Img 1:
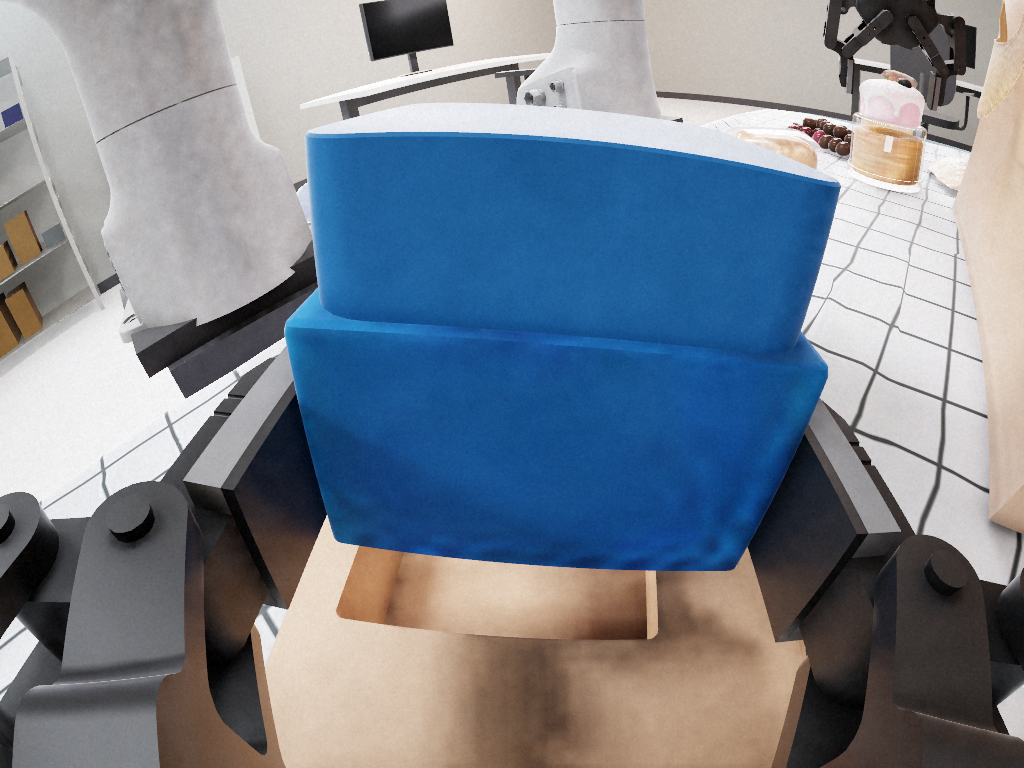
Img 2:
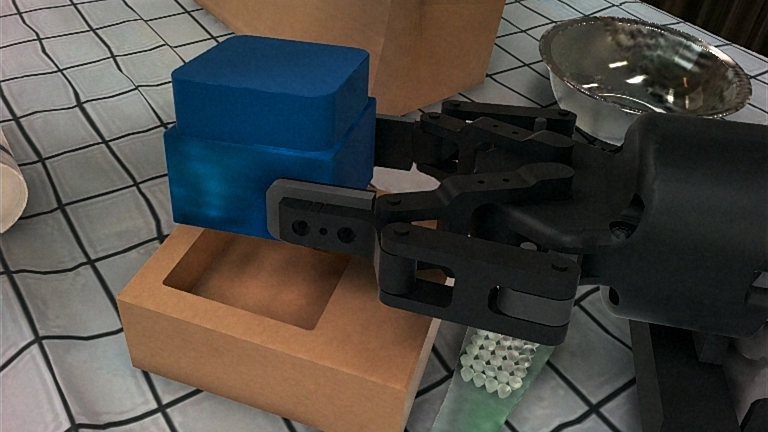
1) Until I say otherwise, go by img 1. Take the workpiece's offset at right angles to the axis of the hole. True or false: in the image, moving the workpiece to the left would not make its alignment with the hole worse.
True
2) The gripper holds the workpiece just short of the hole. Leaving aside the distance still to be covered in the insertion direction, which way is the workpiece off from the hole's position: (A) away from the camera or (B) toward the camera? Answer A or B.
B
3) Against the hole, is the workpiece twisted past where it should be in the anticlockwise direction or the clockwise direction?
anticlockwise
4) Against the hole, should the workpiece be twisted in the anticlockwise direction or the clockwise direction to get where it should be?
clockwise
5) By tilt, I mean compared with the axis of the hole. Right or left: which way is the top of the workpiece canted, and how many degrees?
Right, 11 degrees
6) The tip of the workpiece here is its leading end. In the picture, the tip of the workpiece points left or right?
left
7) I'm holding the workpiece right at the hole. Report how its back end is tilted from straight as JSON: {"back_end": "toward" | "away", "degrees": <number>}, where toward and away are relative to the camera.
{"back_end": "away", "degrees": 3}
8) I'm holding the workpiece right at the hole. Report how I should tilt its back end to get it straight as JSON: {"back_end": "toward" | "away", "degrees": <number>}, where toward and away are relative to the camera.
{"back_end": "toward", "degrees": 3}
